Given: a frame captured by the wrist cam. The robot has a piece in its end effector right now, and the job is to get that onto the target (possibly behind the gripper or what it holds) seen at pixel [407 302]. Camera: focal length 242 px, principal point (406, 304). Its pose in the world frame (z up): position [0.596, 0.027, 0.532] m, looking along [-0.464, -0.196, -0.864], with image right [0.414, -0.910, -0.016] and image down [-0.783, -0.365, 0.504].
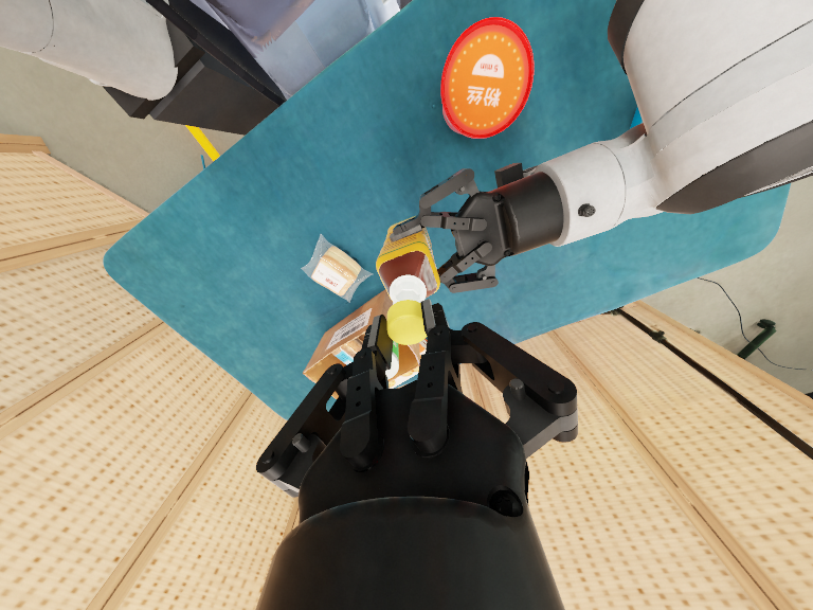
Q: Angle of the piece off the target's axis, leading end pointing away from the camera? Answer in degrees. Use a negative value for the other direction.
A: -9
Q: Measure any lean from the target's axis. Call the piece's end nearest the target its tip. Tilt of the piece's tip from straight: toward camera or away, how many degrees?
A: Toward, 9°
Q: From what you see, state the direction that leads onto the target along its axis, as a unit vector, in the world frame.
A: [0.00, 0.00, -1.00]
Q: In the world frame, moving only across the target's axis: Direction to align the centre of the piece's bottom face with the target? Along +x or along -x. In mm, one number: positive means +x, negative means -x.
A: 1.8
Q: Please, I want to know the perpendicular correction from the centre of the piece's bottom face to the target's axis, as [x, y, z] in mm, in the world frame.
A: [1.8, 0.9, 0.0]
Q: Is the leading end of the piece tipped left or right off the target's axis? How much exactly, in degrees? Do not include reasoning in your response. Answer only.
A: Left, 4 degrees
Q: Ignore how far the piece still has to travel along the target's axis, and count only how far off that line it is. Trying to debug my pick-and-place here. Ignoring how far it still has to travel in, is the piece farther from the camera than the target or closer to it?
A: Farther
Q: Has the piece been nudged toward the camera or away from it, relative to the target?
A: Away from it
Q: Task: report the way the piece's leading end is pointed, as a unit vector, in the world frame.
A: [0.12, 0.13, -0.98]
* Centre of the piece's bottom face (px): (407, 315)
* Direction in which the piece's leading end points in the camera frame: [-0.05, -0.64, 0.77]
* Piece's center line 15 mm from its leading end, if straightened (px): (407, 326)
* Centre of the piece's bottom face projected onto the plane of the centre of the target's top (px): (407, 304)
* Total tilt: 10 degrees
